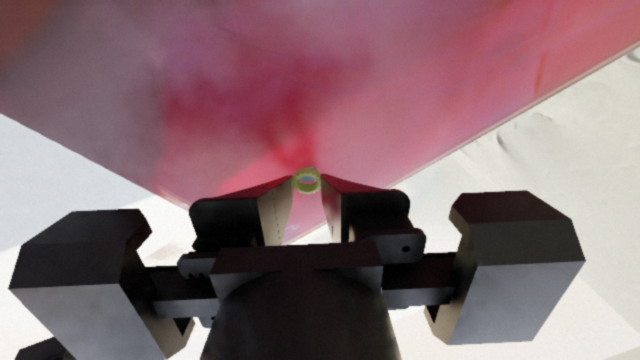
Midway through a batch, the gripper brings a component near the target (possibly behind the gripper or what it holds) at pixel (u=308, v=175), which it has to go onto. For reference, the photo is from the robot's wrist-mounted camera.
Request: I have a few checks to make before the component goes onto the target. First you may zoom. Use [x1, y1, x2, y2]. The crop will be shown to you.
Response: [250, 120, 350, 220]
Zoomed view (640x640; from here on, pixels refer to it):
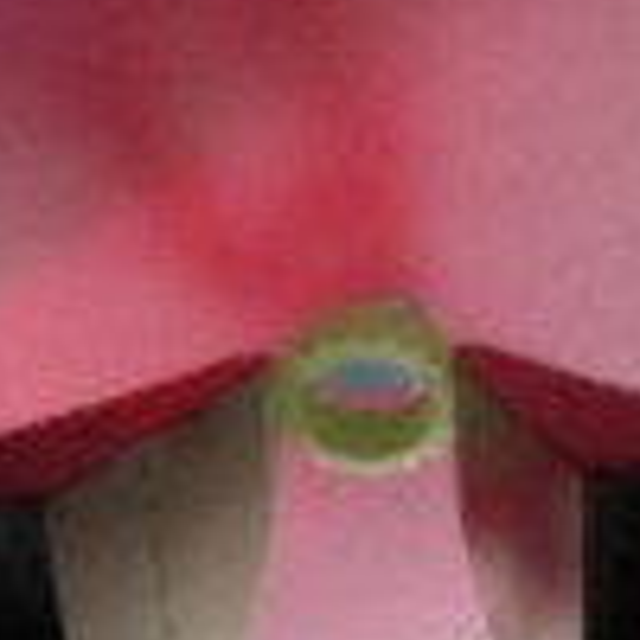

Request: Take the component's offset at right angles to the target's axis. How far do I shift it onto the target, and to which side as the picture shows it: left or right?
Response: 1 mm to the right

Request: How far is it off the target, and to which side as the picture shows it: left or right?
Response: 1 mm to the left

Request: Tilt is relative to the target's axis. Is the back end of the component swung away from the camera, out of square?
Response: No

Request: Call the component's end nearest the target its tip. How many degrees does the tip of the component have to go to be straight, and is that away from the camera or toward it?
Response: 5°, toward the camera

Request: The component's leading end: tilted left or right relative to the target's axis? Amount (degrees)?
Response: right, 13°

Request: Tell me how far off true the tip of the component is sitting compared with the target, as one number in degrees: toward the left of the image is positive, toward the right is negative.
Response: -13°

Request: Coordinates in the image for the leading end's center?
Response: (368, 369)

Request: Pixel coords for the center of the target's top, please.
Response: (375, 354)

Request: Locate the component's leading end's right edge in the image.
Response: (458, 353)

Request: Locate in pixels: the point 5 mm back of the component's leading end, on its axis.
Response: (367, 399)

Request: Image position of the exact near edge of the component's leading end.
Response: (346, 299)

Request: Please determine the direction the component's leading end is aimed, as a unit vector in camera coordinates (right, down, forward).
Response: [-0.02, -0.67, 0.75]

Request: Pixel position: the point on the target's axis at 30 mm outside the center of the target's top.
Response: (441, 548)

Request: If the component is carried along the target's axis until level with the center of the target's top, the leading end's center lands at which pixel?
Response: (360, 346)
